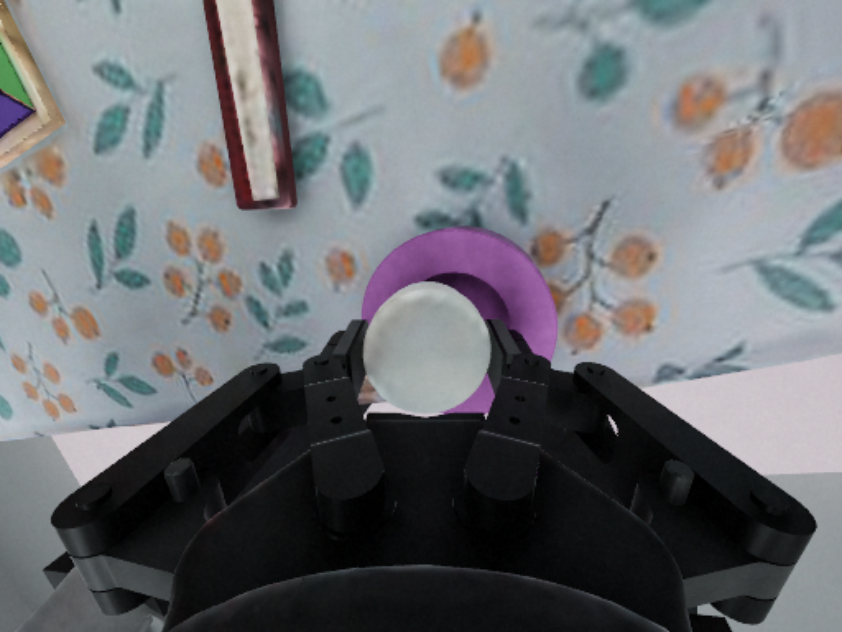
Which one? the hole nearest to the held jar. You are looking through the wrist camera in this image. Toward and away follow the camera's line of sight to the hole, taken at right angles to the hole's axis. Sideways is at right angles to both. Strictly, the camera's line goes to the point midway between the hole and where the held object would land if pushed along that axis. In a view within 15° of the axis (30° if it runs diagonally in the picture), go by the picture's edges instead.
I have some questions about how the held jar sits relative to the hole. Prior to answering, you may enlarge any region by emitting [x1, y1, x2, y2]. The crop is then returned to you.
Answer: [290, 150, 590, 450]
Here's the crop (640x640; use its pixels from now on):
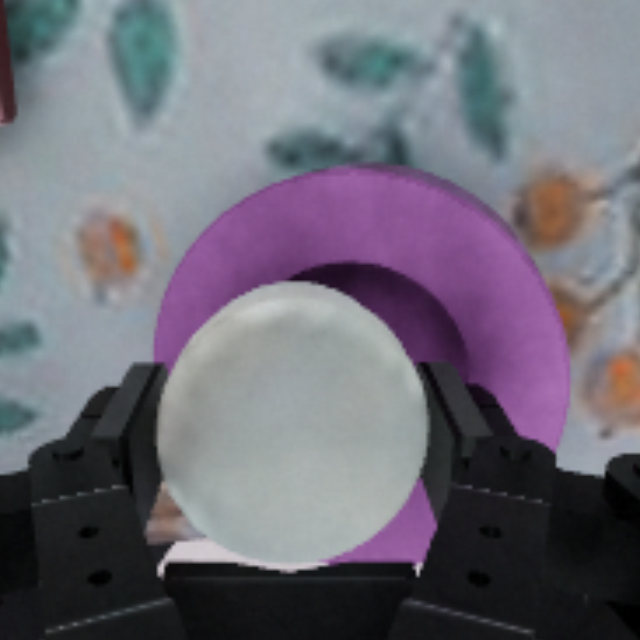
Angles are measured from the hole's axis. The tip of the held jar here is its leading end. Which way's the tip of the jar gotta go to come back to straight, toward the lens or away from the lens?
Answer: Toward
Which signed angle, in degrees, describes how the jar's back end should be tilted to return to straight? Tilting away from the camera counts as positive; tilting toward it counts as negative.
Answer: +6°
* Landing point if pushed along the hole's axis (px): (297, 381)
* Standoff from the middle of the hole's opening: 0.7 cm
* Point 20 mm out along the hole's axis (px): (332, 417)
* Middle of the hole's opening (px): (346, 386)
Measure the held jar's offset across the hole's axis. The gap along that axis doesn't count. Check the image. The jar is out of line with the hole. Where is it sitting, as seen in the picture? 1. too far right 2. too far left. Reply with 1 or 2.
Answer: 2
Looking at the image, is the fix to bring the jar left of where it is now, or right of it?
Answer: The fix is to bring it right.
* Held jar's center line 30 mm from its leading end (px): (289, 442)
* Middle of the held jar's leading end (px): (290, 390)
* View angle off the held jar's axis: 19°
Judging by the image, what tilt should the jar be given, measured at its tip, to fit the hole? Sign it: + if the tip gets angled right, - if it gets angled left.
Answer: 11°
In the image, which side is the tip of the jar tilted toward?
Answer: Left
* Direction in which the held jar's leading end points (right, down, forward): [0.03, -0.28, 0.96]
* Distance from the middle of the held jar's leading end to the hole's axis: 1.2 cm
